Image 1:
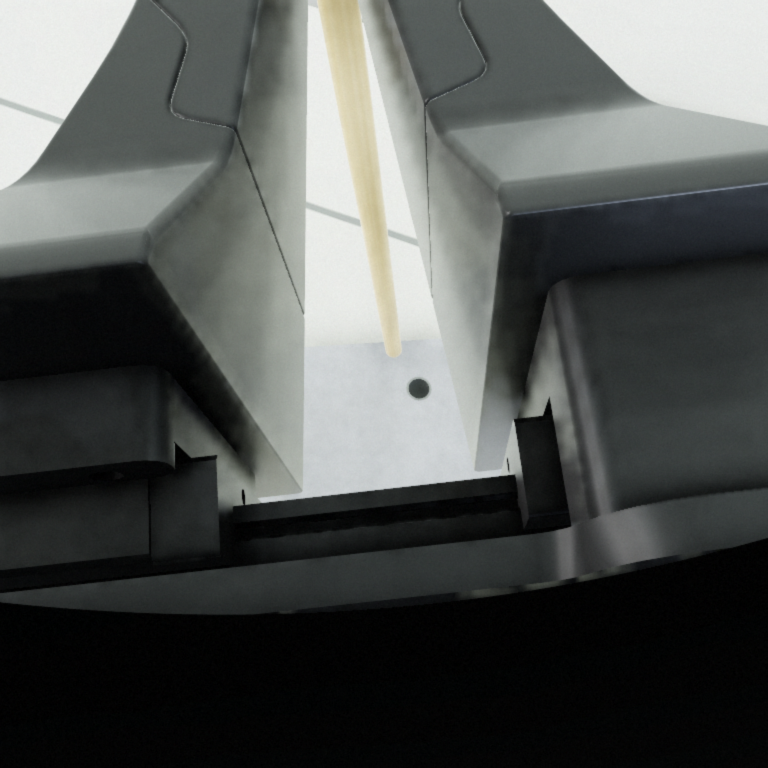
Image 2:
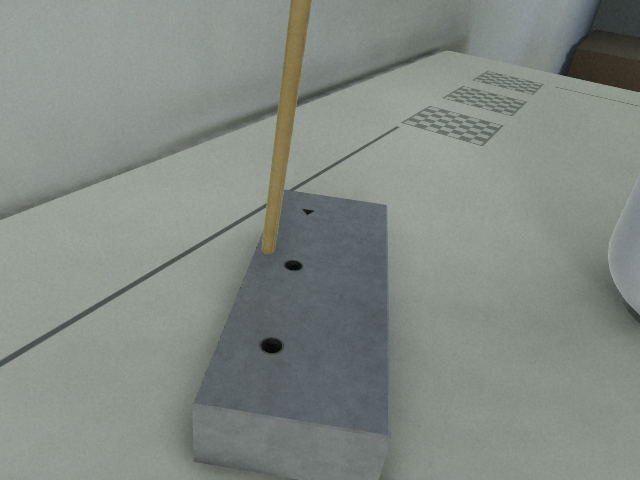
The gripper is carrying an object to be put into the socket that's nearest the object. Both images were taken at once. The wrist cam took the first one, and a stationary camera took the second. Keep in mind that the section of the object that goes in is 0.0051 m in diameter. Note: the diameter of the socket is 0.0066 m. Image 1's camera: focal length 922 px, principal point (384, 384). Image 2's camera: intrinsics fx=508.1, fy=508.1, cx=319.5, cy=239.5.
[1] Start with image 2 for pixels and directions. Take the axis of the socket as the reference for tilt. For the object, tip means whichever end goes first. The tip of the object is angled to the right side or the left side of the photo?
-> It is angled to the left side.
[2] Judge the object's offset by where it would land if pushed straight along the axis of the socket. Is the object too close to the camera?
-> Yes.
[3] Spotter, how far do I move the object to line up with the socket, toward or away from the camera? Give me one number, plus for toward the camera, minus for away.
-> -7 mm
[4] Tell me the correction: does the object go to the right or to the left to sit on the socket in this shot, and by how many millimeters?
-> To the right, 10 millimeters
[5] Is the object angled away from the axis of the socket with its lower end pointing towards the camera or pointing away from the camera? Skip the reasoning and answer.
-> away
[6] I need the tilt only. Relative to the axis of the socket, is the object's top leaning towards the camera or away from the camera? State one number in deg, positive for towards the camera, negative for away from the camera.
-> 9
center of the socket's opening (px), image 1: (418, 388)
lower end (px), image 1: (393, 350)
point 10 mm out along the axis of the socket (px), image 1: (422, 377)
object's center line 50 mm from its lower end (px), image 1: (384, 289)
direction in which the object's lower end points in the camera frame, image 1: [0.06, 0.27, 0.96]
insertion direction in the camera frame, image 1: [-0.07, 0.35, 0.93]
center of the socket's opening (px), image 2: (293, 265)
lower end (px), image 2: (268, 250)
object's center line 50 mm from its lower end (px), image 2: (284, 130)
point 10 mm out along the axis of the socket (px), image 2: (295, 244)
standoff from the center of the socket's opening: 10 mm
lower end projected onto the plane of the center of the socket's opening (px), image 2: (266, 273)
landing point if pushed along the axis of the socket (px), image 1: (391, 363)
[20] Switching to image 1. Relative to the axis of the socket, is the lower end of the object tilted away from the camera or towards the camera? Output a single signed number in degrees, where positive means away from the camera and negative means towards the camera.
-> 7
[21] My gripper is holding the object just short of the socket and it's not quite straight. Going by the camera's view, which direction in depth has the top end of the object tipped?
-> Toward the camera
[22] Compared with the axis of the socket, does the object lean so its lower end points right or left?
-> right
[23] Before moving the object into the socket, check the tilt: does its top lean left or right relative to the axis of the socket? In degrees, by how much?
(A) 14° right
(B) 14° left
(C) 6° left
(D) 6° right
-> C
